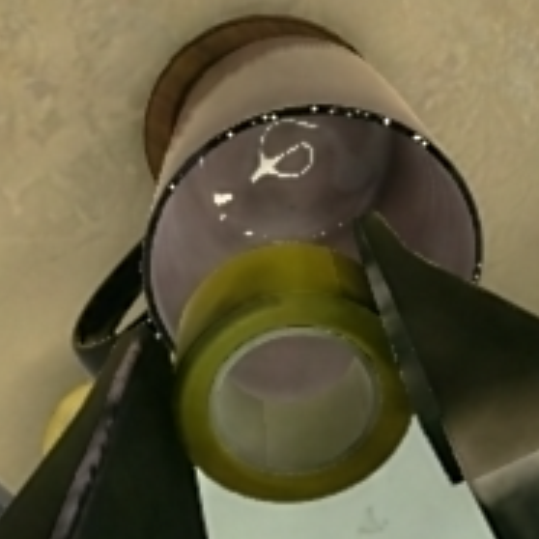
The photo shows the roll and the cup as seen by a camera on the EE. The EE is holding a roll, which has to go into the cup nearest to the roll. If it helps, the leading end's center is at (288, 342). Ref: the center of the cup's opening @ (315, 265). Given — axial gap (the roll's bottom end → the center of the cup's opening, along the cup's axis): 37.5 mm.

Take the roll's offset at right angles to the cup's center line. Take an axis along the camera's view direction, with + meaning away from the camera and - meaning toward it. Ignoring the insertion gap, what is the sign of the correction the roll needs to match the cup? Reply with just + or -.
+

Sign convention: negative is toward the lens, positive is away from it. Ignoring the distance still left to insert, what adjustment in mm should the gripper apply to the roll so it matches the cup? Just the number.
6.4

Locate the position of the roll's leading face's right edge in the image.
(397, 323)

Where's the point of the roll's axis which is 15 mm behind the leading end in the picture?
(294, 393)

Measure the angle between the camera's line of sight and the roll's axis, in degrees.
37 deg

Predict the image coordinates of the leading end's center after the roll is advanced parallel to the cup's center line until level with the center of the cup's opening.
(277, 250)

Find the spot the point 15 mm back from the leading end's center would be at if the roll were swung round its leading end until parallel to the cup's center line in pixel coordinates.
(294, 392)
